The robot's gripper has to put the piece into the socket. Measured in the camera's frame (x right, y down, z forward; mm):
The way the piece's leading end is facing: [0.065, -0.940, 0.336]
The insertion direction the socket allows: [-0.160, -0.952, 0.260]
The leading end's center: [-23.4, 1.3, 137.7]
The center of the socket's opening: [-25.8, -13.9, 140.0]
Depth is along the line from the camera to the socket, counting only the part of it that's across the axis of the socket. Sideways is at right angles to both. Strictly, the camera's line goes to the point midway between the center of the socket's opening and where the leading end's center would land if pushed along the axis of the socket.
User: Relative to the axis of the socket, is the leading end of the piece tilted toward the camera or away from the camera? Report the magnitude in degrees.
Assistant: away, 2.7°
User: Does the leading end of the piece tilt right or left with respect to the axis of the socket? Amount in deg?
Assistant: right, 13.3°
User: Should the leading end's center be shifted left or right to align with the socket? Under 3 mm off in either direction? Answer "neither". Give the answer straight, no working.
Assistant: neither
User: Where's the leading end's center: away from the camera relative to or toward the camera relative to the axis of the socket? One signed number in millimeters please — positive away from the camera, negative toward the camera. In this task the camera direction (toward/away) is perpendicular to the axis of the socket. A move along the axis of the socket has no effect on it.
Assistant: 1.8
